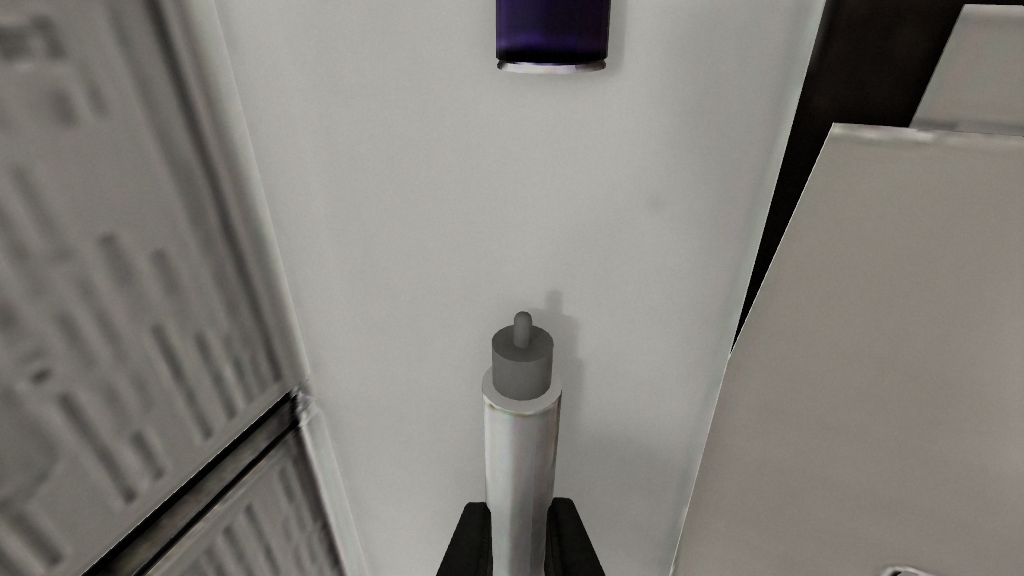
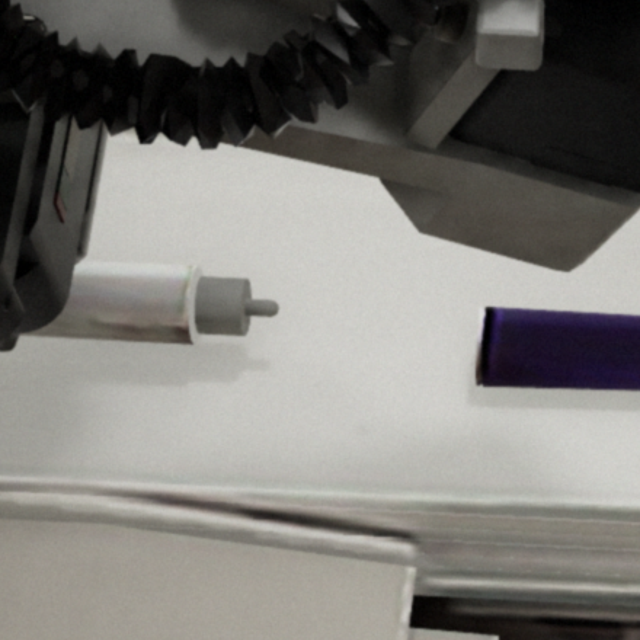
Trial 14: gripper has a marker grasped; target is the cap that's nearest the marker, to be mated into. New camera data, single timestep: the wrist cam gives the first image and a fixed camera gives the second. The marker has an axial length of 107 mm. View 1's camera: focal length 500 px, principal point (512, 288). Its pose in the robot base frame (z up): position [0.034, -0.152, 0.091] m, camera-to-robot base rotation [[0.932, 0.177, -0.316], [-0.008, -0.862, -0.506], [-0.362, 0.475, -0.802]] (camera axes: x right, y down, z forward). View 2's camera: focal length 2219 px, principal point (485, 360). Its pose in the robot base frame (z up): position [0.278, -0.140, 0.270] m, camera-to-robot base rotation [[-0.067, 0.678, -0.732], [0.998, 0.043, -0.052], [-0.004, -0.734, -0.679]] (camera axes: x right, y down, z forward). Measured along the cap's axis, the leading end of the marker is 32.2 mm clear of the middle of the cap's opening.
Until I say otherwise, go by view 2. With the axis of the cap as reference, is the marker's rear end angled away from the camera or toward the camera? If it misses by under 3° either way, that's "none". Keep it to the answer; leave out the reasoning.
none

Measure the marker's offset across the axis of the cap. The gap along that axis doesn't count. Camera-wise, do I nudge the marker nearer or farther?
farther

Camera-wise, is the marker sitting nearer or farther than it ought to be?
nearer

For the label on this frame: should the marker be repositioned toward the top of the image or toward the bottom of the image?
Bottom

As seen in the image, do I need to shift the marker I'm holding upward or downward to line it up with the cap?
downward
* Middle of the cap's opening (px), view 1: (550, 66)
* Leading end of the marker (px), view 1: (523, 312)
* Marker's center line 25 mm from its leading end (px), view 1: (520, 433)
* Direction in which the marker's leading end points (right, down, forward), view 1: [0.01, -0.85, -0.52]
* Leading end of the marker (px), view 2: (279, 308)
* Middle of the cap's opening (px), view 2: (478, 346)
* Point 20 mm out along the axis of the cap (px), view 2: (354, 340)
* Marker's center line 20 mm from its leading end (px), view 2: (156, 303)
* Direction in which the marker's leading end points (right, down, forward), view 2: [1.00, 0.05, -0.08]
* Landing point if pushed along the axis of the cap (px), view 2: (479, 317)
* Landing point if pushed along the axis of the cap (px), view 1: (524, 71)
